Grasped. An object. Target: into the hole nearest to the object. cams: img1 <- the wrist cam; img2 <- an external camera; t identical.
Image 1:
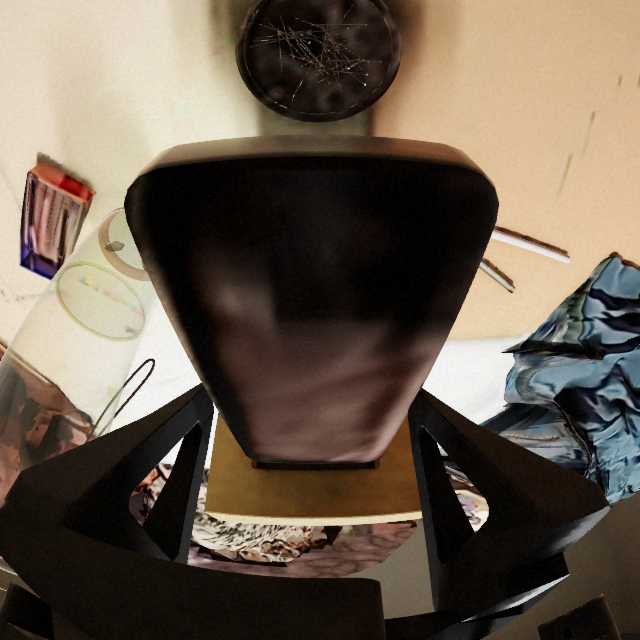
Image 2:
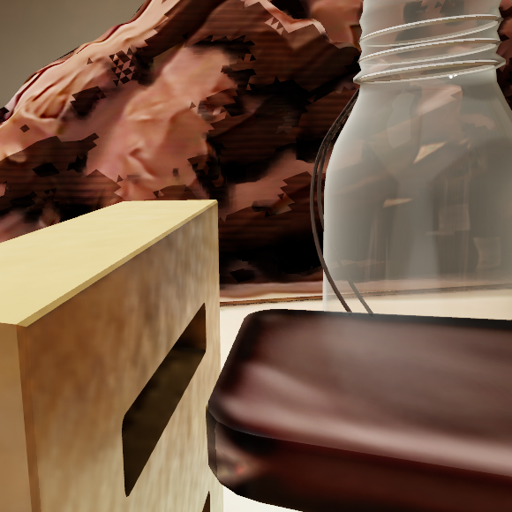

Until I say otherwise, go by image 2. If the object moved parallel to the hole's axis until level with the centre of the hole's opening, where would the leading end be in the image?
(175, 368)
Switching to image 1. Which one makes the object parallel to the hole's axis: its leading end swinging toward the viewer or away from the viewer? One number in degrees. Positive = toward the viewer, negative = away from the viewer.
+2
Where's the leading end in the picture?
(314, 453)
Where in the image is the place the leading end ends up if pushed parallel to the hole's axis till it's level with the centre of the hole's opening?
(314, 460)
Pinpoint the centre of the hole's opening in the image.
(315, 457)
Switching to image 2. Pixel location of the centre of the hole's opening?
(175, 376)
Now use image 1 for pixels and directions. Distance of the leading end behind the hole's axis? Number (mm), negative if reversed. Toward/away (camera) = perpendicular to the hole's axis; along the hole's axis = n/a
-2
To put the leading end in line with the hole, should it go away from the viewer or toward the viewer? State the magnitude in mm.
away, 2 mm
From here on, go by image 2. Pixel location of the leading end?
(228, 375)
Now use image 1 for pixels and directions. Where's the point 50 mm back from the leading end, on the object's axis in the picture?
(313, 420)
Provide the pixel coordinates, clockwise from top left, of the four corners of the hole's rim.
(253, 443), (377, 442), (380, 468), (250, 468)
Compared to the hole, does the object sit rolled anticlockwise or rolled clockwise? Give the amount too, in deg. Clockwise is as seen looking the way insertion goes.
0°
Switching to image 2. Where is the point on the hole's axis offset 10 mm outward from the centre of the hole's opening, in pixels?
(213, 381)
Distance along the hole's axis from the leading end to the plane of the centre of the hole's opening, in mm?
14 mm
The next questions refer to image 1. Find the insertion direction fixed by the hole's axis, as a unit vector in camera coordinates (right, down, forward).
[-0.01, 0.68, 0.73]
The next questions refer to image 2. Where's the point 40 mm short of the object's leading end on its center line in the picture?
(418, 396)
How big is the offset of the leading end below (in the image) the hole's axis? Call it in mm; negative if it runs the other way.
-2
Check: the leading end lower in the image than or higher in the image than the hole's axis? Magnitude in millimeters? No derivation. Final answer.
higher, 2 mm
